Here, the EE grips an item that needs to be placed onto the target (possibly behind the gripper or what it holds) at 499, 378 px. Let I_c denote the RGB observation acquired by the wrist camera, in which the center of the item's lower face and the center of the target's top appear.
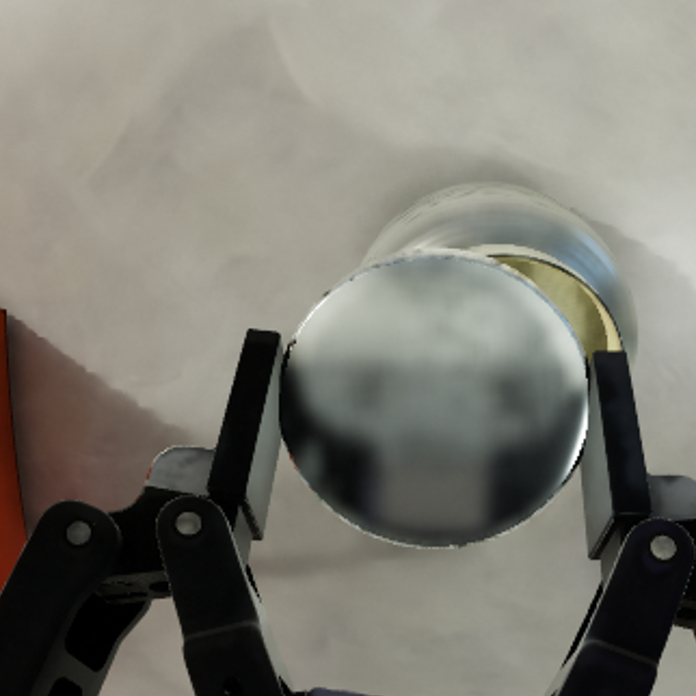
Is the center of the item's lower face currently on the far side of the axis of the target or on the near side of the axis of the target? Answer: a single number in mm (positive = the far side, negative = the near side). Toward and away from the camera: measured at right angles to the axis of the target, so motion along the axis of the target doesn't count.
-2
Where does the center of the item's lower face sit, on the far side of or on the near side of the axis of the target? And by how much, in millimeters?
2 mm to the near side
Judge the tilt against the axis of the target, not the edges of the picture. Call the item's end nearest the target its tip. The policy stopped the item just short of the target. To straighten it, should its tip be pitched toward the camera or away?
Its tip should be pitched toward the camera.
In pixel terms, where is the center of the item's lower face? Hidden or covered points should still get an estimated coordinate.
(435, 394)
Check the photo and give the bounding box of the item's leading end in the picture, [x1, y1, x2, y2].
[288, 247, 583, 526]
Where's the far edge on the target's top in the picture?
(509, 488)
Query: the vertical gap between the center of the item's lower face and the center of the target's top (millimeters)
11
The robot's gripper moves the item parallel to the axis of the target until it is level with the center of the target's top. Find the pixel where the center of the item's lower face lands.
(436, 376)
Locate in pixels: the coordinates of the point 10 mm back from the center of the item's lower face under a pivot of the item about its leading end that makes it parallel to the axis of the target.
(435, 412)
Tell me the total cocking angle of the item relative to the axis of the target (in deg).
7
